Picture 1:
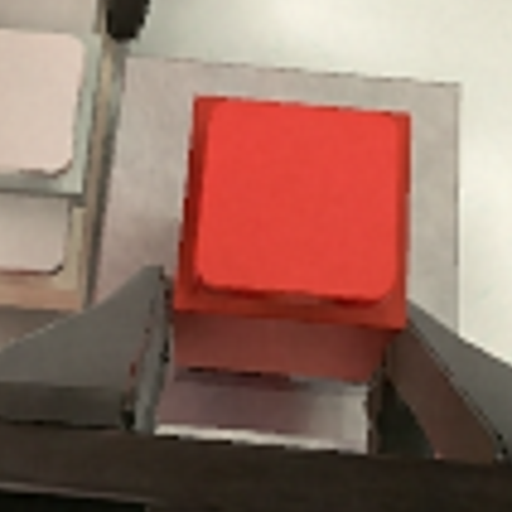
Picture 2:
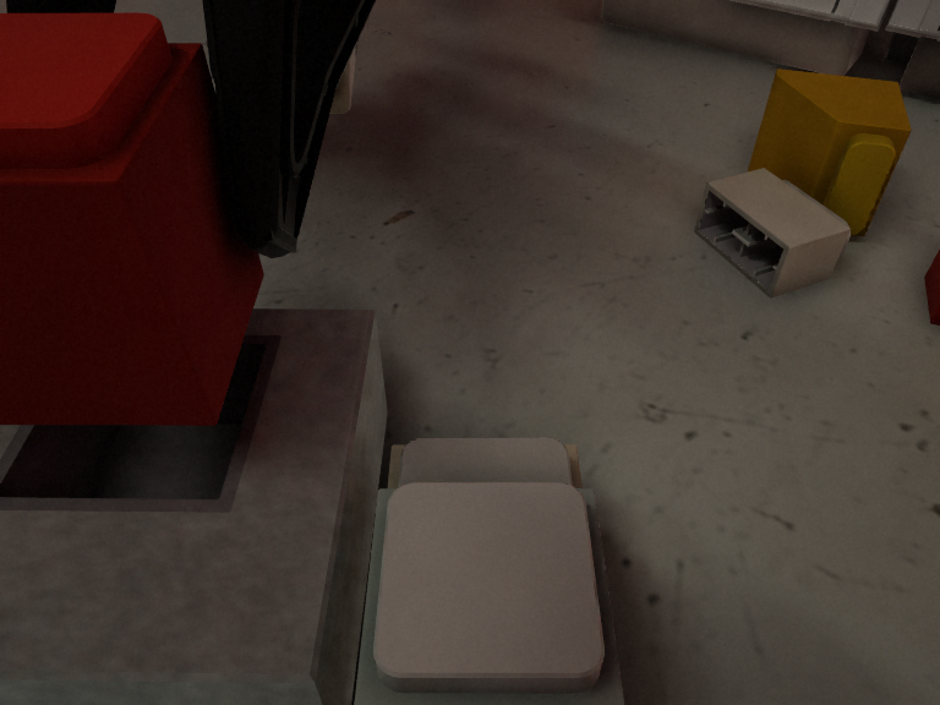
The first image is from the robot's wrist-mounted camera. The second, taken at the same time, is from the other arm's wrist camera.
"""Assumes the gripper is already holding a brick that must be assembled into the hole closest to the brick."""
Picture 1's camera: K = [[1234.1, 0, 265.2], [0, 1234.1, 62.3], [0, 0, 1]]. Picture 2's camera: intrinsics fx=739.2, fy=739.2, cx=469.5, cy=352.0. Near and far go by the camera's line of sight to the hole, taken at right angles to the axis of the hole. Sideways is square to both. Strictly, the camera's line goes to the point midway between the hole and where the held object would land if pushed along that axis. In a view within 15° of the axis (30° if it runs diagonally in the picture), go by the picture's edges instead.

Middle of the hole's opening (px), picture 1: (288, 284)
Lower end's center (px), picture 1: (278, 278)
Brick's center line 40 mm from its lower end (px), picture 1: (298, 203)
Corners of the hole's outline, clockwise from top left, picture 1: (205, 189), (383, 204), (376, 386), (188, 370)
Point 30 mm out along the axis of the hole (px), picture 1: (302, 242)
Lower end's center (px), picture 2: (137, 342)
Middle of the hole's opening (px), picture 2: (143, 412)
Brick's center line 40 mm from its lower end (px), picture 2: (18, 87)
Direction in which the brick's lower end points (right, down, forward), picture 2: [0.01, 0.70, 0.72]
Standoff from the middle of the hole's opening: 0.0134 m
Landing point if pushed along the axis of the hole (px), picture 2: (163, 403)
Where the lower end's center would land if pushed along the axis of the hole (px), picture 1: (273, 295)

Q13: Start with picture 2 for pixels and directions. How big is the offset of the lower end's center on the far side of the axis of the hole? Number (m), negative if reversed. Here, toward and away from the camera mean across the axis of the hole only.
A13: 0.0004

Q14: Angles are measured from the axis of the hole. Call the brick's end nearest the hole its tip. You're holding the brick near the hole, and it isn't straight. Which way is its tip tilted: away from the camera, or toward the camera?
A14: away

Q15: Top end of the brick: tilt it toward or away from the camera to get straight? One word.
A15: away

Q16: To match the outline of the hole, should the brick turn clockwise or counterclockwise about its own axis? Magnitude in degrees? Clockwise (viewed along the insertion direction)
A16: 0°

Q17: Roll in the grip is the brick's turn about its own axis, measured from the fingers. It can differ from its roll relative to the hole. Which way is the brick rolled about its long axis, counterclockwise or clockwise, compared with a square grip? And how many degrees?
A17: 0°

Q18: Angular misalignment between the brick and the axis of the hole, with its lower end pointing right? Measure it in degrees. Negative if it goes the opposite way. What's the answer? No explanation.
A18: 1

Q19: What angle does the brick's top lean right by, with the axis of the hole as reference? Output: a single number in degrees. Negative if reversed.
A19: -1

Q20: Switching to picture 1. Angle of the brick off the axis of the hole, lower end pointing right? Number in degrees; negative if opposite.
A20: 0

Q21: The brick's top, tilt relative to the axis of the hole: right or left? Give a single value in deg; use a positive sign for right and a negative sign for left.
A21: 0
